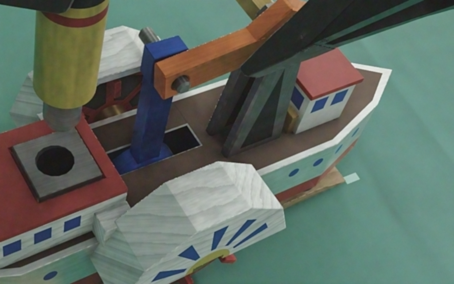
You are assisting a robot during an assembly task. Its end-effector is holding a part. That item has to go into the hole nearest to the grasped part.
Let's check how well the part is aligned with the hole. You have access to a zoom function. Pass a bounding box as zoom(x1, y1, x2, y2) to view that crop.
zoom(0, 0, 240, 240)
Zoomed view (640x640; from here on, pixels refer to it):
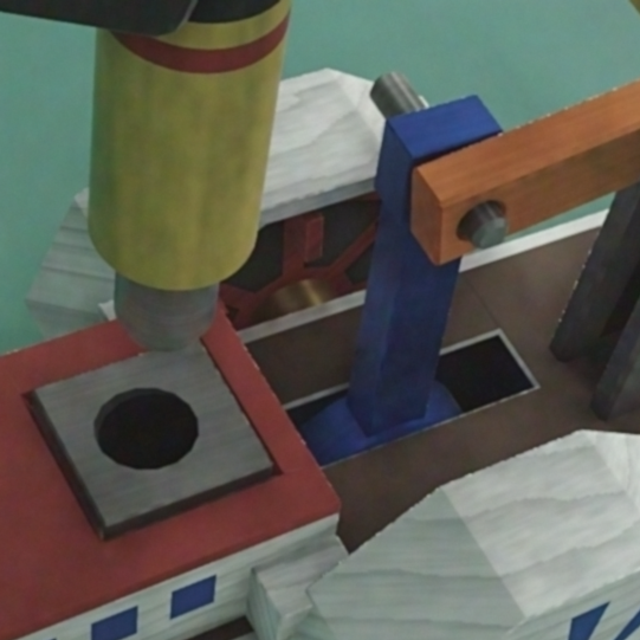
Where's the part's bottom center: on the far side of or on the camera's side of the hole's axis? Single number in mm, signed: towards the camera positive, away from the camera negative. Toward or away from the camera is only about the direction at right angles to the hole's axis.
-8.4
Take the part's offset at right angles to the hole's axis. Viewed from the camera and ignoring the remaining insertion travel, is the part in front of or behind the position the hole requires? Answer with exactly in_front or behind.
behind
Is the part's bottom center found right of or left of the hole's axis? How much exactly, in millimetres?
1.7 mm right
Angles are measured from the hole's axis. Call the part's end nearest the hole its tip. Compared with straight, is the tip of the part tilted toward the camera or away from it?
The tip is tilted 2.5° away from the camera.
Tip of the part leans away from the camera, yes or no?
Yes
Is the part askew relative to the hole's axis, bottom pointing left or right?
left
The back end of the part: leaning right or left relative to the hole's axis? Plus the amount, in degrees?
1.6° right
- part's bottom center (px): (163, 318)
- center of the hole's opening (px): (146, 428)
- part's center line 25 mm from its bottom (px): (174, 206)
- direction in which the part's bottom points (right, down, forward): [-0.24, 0.57, 0.79]
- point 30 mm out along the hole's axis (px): (152, 296)
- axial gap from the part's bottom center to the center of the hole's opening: 15.0 mm
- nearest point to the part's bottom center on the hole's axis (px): (149, 365)
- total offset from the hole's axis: 8.6 mm
